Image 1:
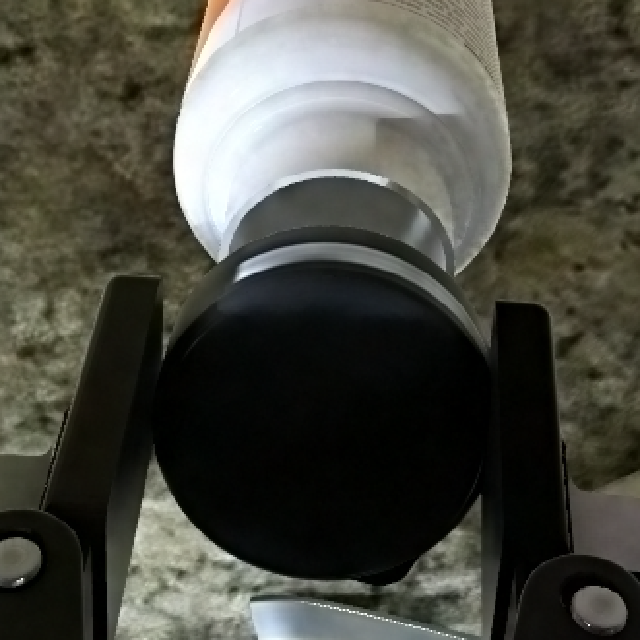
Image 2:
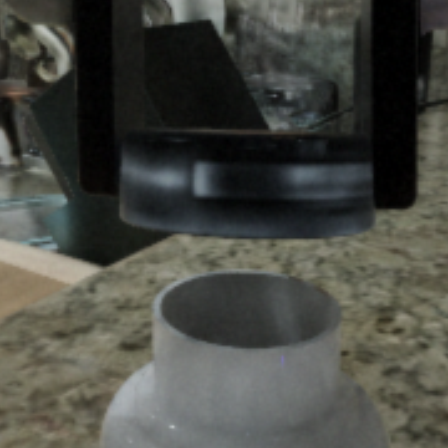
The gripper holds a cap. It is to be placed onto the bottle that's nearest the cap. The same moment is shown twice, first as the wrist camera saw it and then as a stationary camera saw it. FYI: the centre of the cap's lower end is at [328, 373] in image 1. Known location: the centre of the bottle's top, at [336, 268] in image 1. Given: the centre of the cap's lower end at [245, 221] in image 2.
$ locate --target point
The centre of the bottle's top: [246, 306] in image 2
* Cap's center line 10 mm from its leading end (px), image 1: [325, 417]
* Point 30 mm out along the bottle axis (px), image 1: [327, 430]
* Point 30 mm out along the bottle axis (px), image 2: [250, 133]
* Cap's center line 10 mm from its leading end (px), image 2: [247, 158]
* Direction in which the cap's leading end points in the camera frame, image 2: [-0.02, 1.00, 0.01]
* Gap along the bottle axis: 1.6 cm
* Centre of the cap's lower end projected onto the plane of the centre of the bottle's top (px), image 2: [243, 315]
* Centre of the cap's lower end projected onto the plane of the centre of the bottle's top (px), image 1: [333, 290]

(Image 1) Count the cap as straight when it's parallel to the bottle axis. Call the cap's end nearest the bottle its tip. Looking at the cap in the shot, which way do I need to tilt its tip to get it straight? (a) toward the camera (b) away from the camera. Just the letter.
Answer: a

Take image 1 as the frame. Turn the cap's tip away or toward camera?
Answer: toward

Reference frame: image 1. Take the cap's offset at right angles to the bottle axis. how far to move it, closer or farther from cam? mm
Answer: closer, 4 mm

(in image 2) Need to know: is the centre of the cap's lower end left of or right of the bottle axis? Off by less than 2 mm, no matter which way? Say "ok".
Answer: ok

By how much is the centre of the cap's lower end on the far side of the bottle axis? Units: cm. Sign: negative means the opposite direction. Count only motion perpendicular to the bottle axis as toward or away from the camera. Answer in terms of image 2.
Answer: -0.4

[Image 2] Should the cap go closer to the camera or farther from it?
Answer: Farther
